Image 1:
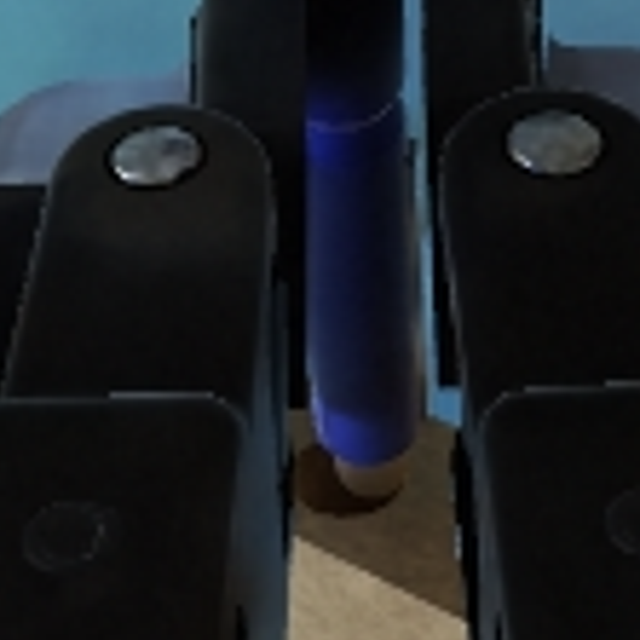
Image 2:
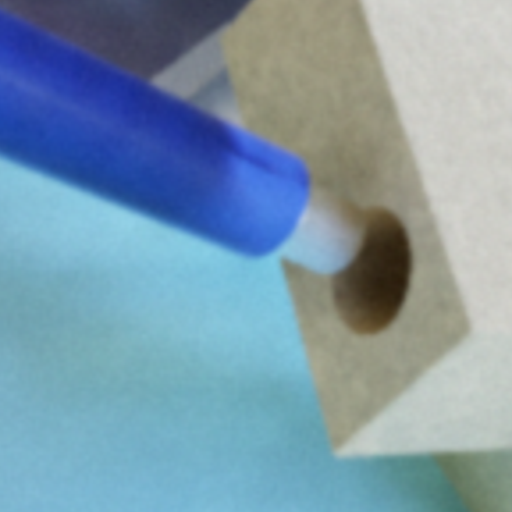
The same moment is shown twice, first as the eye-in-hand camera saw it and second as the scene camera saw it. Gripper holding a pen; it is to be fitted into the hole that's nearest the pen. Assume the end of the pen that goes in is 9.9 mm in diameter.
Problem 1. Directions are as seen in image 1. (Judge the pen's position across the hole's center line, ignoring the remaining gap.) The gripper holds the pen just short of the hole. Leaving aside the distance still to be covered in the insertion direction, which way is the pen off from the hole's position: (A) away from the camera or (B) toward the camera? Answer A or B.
B
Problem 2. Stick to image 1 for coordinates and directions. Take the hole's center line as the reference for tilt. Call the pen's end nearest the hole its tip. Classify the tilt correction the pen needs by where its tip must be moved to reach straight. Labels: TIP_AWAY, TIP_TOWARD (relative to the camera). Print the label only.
TIP_TOWARD
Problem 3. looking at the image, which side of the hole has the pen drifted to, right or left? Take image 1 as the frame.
right
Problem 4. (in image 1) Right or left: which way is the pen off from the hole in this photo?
It's off to the right.
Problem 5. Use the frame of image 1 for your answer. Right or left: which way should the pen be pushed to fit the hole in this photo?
It should be pushed to the left.
